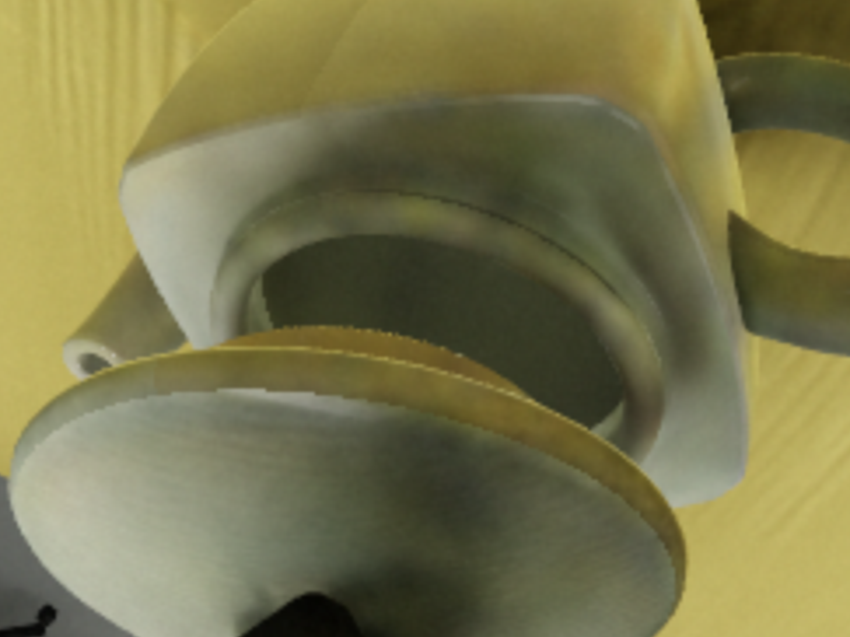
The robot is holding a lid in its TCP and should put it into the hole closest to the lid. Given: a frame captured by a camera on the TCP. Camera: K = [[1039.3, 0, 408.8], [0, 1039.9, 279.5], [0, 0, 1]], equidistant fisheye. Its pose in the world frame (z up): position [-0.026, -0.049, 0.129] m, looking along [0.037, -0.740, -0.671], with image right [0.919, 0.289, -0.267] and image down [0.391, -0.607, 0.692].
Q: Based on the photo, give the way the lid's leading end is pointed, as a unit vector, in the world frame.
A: [-0.16, -0.02, -0.99]
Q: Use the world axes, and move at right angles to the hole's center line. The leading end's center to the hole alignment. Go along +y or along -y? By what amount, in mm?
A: -y, 7 mm
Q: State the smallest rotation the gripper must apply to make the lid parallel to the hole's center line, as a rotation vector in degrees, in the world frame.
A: [1, -9, 0]
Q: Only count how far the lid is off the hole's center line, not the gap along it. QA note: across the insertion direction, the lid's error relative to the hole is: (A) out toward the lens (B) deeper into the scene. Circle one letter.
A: A
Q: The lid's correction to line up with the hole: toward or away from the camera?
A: Away
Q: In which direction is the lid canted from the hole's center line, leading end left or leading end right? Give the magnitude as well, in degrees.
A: Left, 9°
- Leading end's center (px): (358, 458)
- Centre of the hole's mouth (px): (423, 390)
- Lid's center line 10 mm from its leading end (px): (342, 559)
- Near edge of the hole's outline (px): (474, 256)
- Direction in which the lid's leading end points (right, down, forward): [0.11, -0.73, 0.67]
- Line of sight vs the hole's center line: 53°
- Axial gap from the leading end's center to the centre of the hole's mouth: 15 mm
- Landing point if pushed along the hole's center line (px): (404, 336)
